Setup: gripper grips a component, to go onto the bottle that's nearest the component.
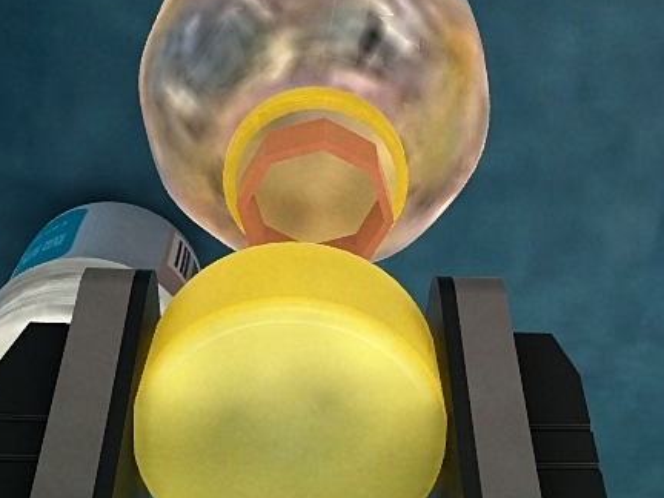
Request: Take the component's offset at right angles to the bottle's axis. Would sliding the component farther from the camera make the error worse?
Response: No
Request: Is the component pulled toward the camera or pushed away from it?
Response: pulled
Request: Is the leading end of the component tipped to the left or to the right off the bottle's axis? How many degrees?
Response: 1° right
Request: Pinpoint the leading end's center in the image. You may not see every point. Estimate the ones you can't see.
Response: (293, 364)
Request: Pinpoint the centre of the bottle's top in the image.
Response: (315, 213)
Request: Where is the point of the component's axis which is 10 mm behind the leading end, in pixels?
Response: (290, 421)
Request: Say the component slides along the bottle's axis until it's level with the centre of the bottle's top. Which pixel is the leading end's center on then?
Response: (300, 165)
